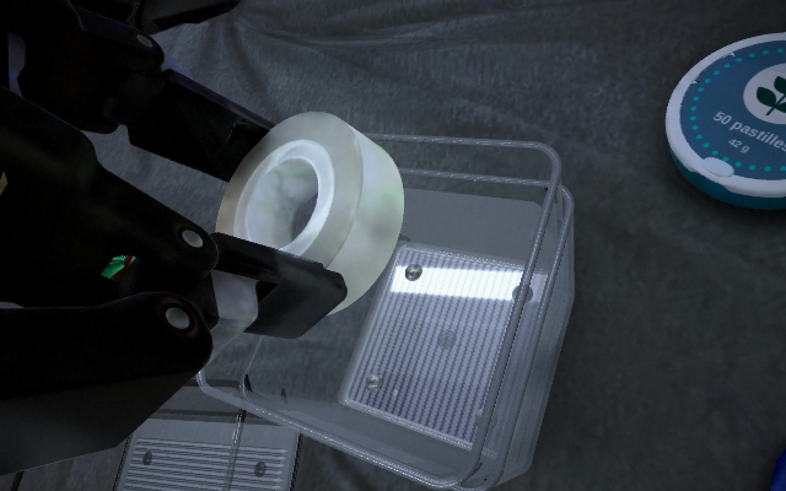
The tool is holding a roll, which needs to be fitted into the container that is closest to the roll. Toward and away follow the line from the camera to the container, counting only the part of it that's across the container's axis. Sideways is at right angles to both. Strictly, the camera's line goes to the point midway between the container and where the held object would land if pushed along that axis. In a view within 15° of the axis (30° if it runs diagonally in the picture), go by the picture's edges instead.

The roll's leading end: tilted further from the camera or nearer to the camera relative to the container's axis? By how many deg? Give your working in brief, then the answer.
Leading end at (327, 225)
10 mm back along its center line: (303, 213)
If it were straight, that would be at (309, 209)
The difference has a component of 1.6 px further from the camera
At about 2.6 px/mm, that's 1.6 / 2.6 = 0.6 mm
Its back end leans asin(0.6 / 10) = 3° that way, so its leading end points nearer to the camera
Final answer: 3° nearer
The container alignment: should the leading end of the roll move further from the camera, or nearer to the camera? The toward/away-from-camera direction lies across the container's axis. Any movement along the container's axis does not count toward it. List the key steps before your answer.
Leading end at (327, 225), container at (364, 271)
Gap along the axis ≈ 18.5 mm
Pushed straight in, it lands at (358, 251)
Its miss has a component of 18.2 px further from the camera
Scale that way ≈ 2.54 px/mm
Offset = 18.2 / 2.54 = 7.2 mm
Final answer: nearer
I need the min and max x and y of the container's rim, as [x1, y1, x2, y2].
[192, 133, 559, 489]
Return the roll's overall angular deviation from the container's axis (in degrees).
12
